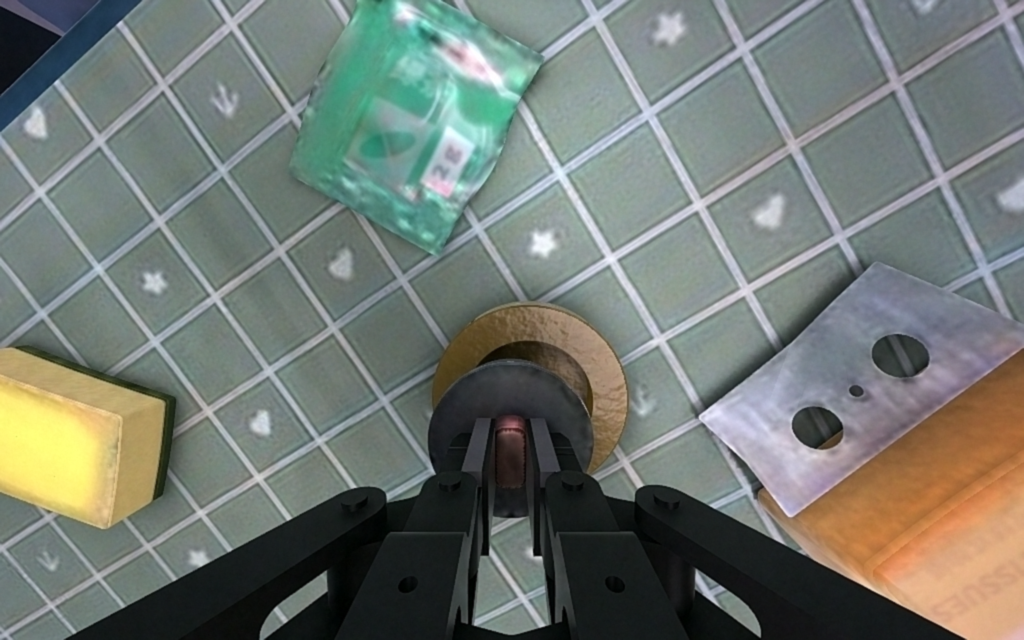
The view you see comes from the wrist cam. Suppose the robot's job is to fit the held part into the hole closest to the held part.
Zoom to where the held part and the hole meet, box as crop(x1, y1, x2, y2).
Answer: crop(410, 310, 650, 550)
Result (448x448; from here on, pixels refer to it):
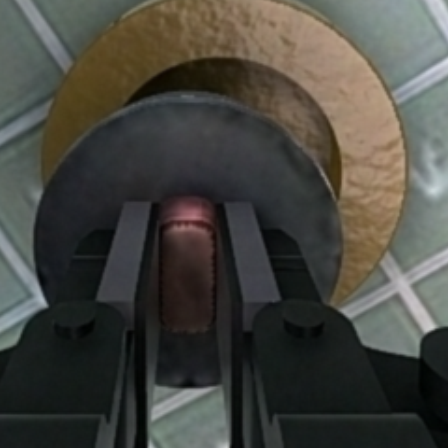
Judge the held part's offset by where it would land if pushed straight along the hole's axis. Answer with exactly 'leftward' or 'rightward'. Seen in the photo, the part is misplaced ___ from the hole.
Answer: leftward
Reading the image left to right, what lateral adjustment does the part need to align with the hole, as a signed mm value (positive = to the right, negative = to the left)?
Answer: +7.0 mm
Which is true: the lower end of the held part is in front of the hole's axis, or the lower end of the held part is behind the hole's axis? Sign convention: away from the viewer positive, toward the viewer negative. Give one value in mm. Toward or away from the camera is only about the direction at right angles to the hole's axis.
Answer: -0.6
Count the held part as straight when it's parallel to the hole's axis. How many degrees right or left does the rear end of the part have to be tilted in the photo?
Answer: 4° left.
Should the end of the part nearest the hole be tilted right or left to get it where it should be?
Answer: right
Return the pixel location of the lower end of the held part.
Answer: (188, 210)
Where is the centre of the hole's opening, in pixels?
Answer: (221, 173)
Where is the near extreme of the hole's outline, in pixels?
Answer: (232, 57)
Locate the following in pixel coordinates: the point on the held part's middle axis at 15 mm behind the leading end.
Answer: (188, 245)
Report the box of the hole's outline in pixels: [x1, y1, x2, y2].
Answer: [103, 57, 342, 284]
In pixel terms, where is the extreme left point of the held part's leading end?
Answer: (64, 200)
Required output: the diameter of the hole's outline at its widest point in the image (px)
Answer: 239 px
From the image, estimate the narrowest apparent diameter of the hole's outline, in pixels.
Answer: 225 px
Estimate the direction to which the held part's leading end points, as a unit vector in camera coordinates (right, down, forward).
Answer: [0.00, -0.16, 0.99]
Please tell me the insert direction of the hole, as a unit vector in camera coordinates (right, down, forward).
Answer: [0.06, -0.15, 0.99]
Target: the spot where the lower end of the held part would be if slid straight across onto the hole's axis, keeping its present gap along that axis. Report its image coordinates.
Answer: (219, 215)
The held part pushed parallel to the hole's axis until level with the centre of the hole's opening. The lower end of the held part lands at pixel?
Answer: (194, 169)
